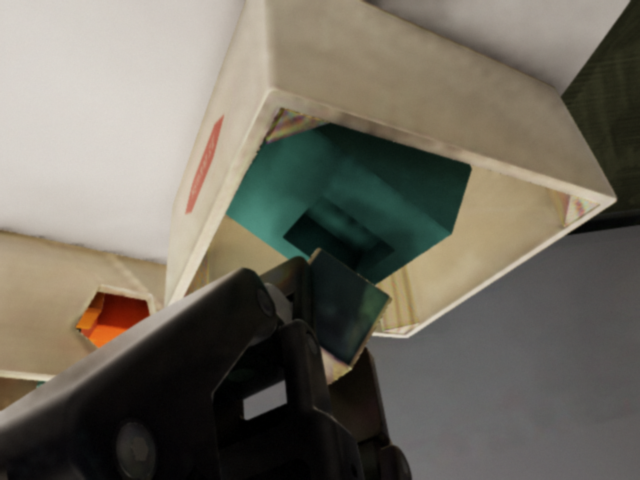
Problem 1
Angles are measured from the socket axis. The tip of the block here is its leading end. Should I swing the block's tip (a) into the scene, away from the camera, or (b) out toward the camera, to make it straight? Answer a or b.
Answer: a
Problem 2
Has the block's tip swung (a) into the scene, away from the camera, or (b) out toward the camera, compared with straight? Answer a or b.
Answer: b
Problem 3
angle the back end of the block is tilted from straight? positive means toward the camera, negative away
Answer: -8.1°
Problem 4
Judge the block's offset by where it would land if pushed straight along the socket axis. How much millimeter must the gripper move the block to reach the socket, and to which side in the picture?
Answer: 10 mm to the left
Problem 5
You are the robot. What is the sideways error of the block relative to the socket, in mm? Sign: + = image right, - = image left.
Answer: +10 mm
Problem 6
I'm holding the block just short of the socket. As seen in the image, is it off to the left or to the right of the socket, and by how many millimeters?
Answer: To the right, 10 mm
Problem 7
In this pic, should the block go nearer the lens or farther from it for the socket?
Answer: Nearer
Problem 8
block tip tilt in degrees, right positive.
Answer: 6.9
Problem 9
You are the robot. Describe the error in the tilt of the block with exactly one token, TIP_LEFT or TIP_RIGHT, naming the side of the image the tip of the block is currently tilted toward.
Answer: TIP_RIGHT
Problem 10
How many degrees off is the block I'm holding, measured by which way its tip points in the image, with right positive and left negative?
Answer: 6.9°
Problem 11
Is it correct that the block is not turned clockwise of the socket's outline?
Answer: Yes
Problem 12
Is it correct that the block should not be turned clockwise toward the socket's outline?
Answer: No
